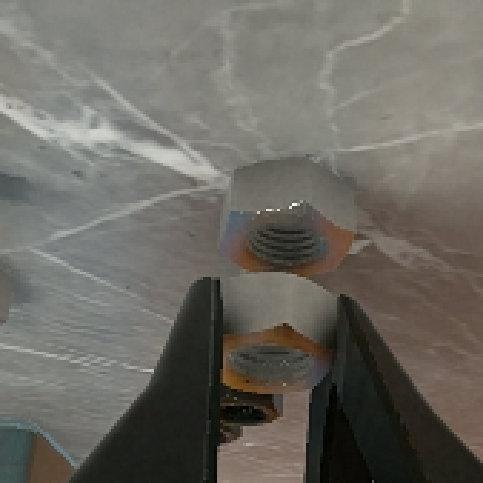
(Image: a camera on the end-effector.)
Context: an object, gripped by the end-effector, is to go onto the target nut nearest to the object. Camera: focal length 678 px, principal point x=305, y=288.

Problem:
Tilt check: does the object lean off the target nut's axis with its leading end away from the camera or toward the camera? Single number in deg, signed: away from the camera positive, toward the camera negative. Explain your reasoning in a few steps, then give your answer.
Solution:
Leading end at x=271, y=306
10 mm back along its center line: x=269, y=355
If it were straight, that would be at x=269, y=357
The difference has a component of 1.6 px toward the camera
At about 2.29 px/mm, that's 1.6 / 2.29 = 0.7 mm
Its tail end leans asin(0.7 / 10) = 4° that way, so its leading end points away from the camera
Answer: 4
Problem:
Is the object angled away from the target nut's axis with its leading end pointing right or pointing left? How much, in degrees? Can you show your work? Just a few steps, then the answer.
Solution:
Leading end at x=271, y=306
10 mm back along its center line: x=269, y=355
If it were straight, that would be at x=269, y=357
The difference has a component of 0.5 px left
At about 5.75 px/mm, that's 0.5 / 5.75 = 0.1 mm
Its tail end leans asin(0.1 / 10) = 1° that way, so its leading end points right
Answer: right, 1°
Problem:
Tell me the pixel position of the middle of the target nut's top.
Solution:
x=285, y=248
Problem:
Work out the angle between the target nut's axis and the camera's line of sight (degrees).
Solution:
58°
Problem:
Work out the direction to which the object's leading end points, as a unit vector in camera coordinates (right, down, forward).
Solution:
[0.02, -0.84, 0.55]
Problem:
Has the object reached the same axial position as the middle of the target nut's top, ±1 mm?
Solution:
no
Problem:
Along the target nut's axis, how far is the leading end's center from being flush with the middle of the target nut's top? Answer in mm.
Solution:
11.1 mm
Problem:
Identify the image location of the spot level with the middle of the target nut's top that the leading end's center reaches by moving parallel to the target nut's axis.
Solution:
x=274, y=254
